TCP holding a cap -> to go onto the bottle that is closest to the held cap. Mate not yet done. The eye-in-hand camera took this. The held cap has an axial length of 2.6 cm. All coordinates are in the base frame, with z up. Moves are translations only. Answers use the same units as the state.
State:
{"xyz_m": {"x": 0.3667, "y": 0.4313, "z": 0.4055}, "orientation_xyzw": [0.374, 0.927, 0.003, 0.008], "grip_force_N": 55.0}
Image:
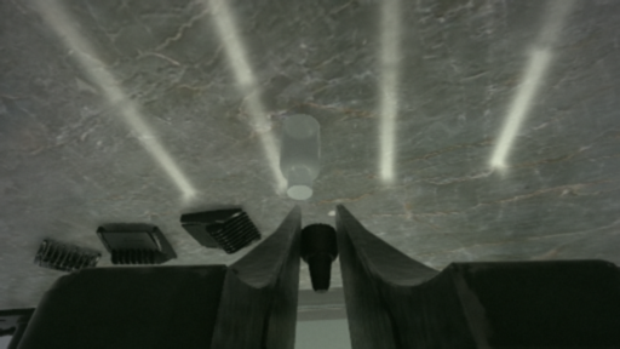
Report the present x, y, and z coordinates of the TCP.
{"x": 0.3667, "y": 0.4313, "z": 0.4055}
